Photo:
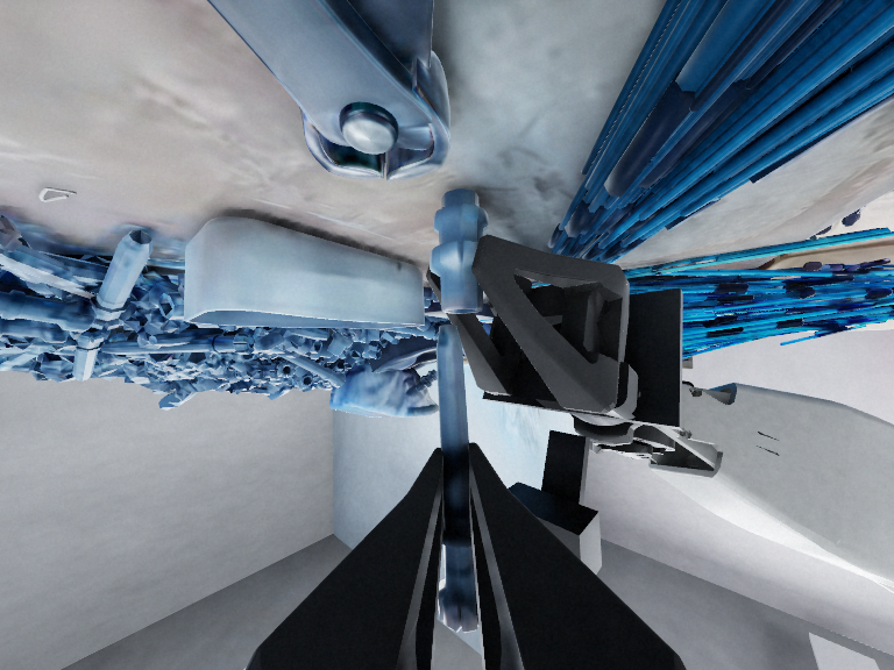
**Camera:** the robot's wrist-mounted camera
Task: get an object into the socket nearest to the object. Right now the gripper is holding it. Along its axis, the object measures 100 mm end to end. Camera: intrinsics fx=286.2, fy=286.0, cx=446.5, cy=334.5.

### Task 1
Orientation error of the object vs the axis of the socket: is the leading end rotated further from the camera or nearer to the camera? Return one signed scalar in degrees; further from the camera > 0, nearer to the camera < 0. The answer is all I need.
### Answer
6

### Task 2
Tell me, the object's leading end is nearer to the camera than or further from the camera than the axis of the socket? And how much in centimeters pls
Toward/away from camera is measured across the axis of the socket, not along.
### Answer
Unclear from this view: probably between 0.10 cm nearer and 1.30 cm further. A closer look or another angle would help.

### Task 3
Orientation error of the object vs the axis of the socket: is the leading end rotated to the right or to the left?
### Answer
left
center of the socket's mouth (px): (462, 311)
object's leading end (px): (447, 326)
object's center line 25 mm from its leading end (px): (451, 390)
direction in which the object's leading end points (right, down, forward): [-0.06, -0.99, 0.16]

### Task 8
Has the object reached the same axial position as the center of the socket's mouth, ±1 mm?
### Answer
no
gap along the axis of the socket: 0.47 cm
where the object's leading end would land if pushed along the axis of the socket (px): (447, 314)
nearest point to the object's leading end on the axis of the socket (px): (462, 323)
